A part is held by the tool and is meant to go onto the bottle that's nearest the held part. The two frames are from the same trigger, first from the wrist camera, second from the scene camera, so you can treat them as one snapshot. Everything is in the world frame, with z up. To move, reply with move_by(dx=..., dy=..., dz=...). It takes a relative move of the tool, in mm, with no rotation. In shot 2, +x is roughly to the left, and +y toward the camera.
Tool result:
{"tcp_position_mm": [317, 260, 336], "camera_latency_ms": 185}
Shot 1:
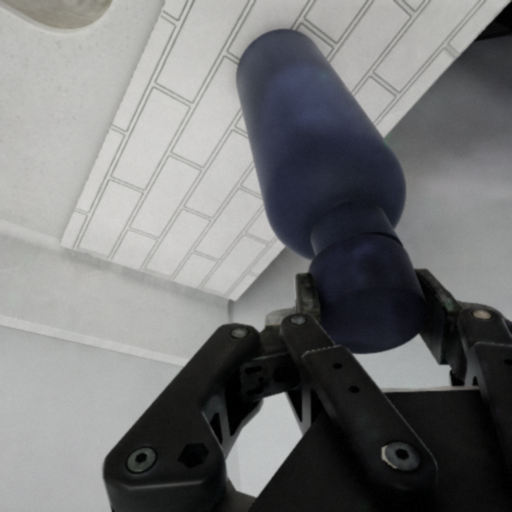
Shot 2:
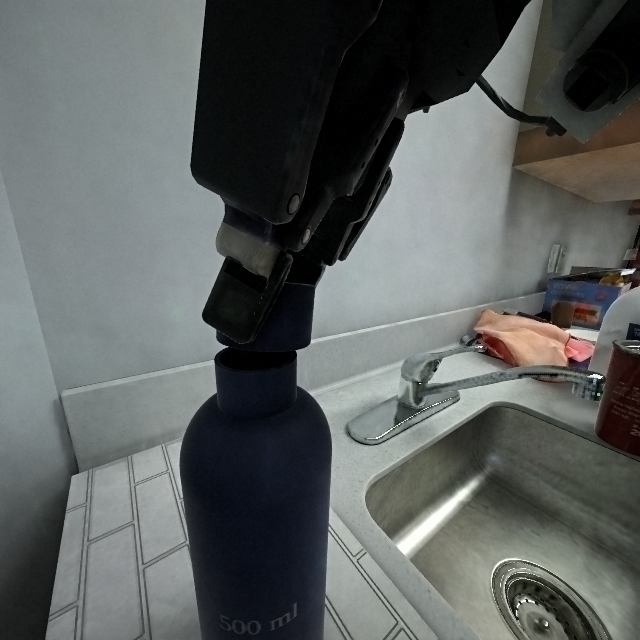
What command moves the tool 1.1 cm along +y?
move_by(dx=0, dy=11, dz=0)
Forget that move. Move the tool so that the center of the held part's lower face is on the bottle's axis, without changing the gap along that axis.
move_by(dx=4, dy=3, dz=0)
